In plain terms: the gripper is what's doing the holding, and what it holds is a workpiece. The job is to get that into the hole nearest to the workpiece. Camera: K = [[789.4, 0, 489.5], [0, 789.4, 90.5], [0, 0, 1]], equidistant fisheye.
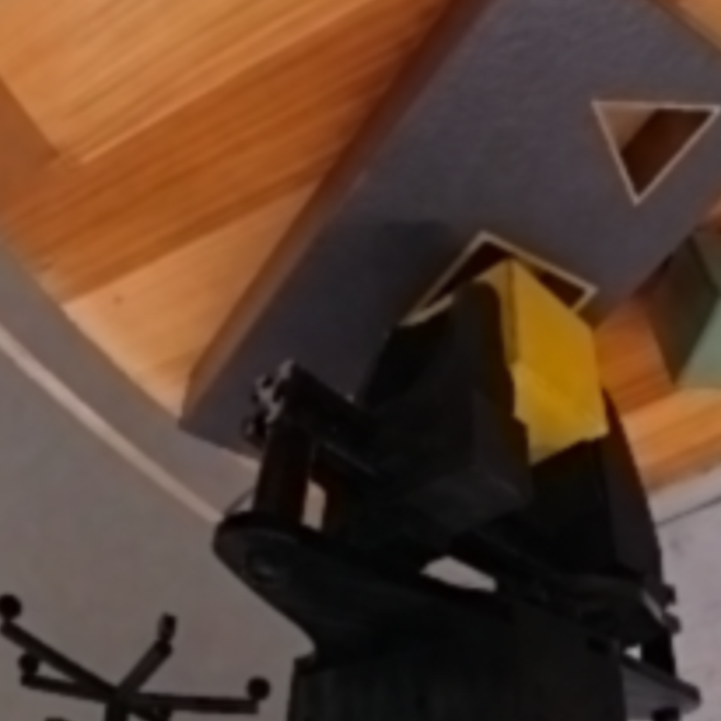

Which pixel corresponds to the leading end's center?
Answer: [500, 323]
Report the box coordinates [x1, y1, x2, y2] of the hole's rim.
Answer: [408, 238, 588, 368]
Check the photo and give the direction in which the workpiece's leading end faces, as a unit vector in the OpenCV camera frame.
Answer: [-0.03, -0.46, 0.89]
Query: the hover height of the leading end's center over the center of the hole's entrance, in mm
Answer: 8.2 mm
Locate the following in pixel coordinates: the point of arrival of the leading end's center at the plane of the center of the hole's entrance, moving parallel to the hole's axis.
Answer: [495, 298]
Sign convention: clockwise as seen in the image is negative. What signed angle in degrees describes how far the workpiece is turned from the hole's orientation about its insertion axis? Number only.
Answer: -14
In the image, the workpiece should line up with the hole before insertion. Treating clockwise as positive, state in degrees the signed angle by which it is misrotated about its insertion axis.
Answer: +14°
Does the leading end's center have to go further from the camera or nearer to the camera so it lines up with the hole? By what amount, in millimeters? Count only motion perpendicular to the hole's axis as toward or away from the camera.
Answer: Further, 3.2 mm
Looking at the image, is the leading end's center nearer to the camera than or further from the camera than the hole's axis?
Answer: Nearer
